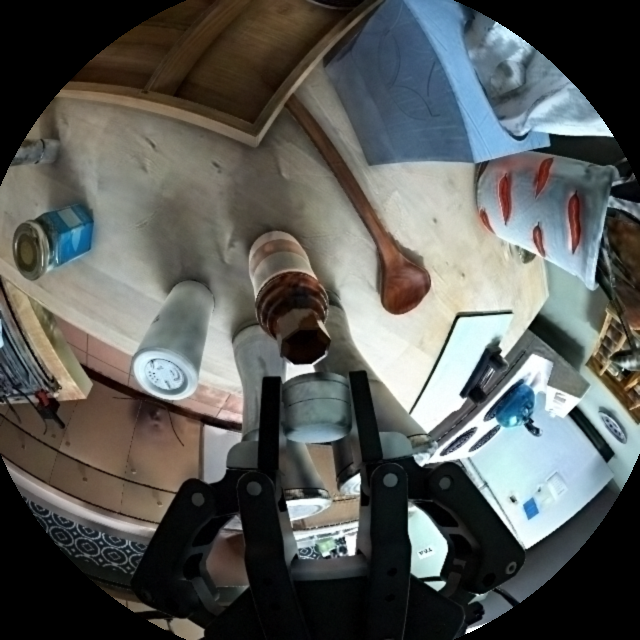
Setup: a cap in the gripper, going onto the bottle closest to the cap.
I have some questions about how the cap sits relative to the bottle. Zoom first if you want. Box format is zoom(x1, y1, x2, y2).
zoom(230, 300, 420, 490)
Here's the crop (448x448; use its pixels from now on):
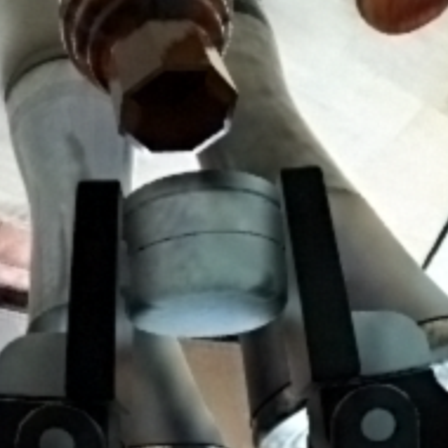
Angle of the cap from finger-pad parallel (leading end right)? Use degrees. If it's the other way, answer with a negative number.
0.2
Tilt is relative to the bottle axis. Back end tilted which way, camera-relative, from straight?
Away from the camera.
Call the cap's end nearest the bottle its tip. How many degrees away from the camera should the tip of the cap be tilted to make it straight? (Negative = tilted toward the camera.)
11.3°
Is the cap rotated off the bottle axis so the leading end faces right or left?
right
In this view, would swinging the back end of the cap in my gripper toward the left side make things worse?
Yes
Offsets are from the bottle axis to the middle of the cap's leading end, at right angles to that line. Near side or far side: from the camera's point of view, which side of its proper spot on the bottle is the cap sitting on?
Far side
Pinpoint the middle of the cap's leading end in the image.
[201, 210]
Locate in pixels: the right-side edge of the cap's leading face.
[284, 199]
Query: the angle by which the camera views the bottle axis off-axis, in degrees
40.5 deg
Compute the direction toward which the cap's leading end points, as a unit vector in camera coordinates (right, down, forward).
[-0.06, -0.72, 0.69]
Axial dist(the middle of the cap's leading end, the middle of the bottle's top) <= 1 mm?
no
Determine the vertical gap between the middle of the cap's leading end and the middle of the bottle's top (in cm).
1.8 cm
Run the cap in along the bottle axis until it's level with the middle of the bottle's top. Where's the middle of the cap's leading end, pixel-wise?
[180, 145]
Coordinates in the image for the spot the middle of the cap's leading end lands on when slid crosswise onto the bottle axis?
[200, 178]
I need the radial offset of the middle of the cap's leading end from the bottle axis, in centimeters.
0.8 cm
